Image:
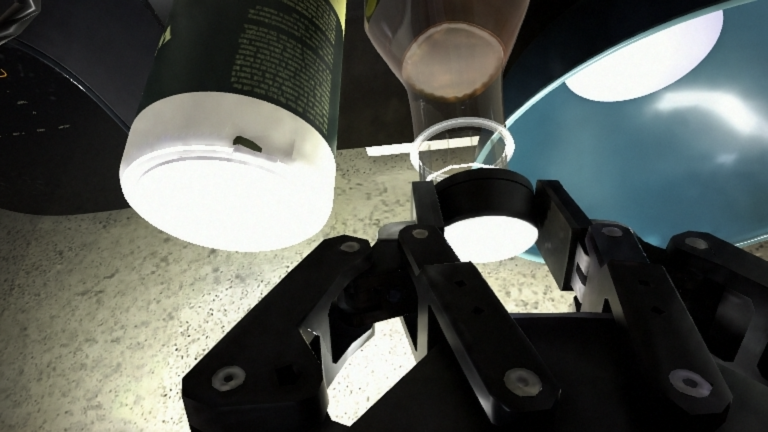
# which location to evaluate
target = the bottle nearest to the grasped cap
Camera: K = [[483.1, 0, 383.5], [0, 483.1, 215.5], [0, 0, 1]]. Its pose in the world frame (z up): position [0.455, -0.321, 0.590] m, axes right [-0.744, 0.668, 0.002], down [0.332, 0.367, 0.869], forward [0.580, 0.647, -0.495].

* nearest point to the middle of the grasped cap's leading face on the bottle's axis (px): [465, 196]
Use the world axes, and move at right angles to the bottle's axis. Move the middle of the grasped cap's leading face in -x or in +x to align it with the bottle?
+x
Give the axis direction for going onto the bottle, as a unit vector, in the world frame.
[0.00, 0.00, -1.00]
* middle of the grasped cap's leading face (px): [478, 197]
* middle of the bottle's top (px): [464, 189]
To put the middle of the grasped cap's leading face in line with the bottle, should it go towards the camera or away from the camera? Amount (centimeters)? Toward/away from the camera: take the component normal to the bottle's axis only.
0.17 cm towards
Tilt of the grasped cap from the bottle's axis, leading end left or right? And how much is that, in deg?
1° left
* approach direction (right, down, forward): [0.00, -0.87, 0.50]
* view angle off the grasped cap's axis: 58°
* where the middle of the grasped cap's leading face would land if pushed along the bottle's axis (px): [477, 190]
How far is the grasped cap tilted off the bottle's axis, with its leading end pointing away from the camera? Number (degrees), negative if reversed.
1
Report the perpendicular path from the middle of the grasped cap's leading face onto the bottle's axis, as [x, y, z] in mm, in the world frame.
[3.1, -3.8, 0.0]
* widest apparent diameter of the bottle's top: 91 px
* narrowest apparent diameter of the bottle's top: 48 px
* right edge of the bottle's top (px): [511, 184]
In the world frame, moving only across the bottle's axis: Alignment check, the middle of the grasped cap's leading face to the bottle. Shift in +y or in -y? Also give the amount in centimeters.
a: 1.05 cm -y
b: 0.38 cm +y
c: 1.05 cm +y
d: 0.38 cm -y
d
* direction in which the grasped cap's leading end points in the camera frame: [-0.01, -0.86, 0.51]
